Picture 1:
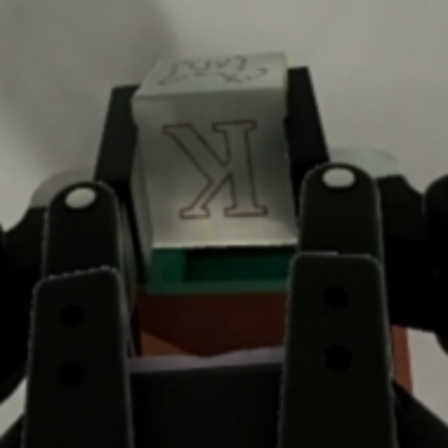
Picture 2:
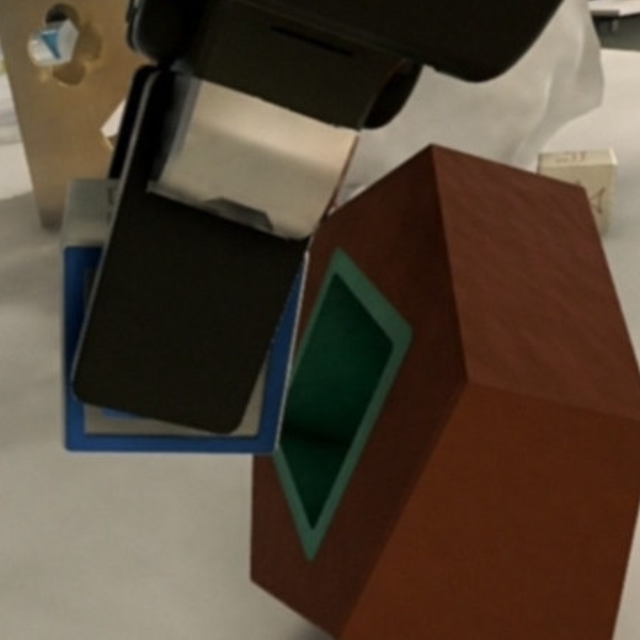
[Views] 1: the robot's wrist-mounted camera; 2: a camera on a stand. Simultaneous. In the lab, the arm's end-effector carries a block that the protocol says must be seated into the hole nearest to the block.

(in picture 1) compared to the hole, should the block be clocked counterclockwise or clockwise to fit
counterclockwise
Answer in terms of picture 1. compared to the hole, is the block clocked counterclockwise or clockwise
clockwise
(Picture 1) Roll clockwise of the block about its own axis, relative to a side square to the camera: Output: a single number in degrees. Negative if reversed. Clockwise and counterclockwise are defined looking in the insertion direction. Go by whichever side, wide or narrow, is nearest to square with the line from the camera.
+8.8
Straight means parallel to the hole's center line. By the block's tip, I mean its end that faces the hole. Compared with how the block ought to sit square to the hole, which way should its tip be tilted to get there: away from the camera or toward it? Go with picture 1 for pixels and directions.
Away from the camera
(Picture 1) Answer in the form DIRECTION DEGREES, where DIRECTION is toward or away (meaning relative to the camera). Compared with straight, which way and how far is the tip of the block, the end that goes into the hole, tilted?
toward 11.6
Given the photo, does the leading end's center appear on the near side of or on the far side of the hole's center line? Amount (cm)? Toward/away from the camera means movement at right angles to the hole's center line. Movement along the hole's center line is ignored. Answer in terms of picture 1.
1.0 cm to the near side
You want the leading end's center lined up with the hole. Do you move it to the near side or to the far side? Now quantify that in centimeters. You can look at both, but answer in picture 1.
1.0 cm to the far side
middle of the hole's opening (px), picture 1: (236, 232)
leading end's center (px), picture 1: (232, 213)
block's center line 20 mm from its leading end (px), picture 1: (219, 119)
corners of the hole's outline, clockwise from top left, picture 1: (175, 194), (302, 188), (310, 278), (161, 282)
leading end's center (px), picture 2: (272, 315)
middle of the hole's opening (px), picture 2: (324, 394)
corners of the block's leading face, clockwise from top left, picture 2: (266, 183), (312, 250), (277, 458), (244, 359)
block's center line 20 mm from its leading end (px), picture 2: (136, 311)
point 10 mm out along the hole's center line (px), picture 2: (263, 381)
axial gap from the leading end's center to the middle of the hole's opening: 1.2 cm
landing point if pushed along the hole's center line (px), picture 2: (347, 332)
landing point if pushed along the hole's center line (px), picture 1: (238, 263)
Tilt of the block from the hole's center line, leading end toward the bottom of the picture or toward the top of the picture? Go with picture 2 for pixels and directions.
up
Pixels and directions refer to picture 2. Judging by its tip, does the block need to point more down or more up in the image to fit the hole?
down
